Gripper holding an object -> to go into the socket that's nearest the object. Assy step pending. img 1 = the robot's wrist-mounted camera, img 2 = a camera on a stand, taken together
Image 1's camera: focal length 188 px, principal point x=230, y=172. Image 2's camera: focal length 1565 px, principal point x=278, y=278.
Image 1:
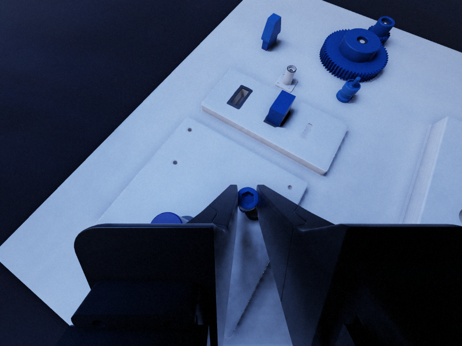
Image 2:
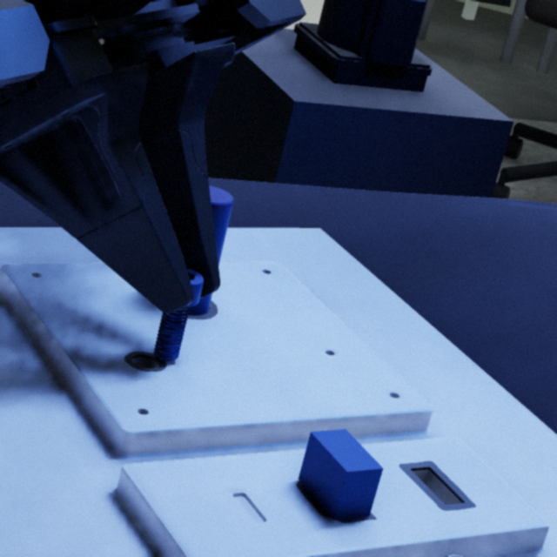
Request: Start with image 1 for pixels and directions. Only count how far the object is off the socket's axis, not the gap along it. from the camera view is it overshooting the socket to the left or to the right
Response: to the left
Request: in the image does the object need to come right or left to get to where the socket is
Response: right
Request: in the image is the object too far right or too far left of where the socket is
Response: too far left
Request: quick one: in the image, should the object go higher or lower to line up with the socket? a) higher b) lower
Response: b
